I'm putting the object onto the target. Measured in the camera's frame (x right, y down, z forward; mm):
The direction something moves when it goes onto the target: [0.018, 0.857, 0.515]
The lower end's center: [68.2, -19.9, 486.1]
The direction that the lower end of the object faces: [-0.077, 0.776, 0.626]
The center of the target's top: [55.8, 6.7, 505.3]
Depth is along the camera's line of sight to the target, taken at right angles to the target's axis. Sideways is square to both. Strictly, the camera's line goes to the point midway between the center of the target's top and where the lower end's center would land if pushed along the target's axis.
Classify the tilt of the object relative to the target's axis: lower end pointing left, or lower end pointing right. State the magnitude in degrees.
6° left
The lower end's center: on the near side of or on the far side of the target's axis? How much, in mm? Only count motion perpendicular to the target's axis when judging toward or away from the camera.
1.0 mm to the near side
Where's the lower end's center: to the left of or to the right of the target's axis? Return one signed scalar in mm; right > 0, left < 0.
13.2
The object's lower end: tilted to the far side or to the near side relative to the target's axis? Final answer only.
far side
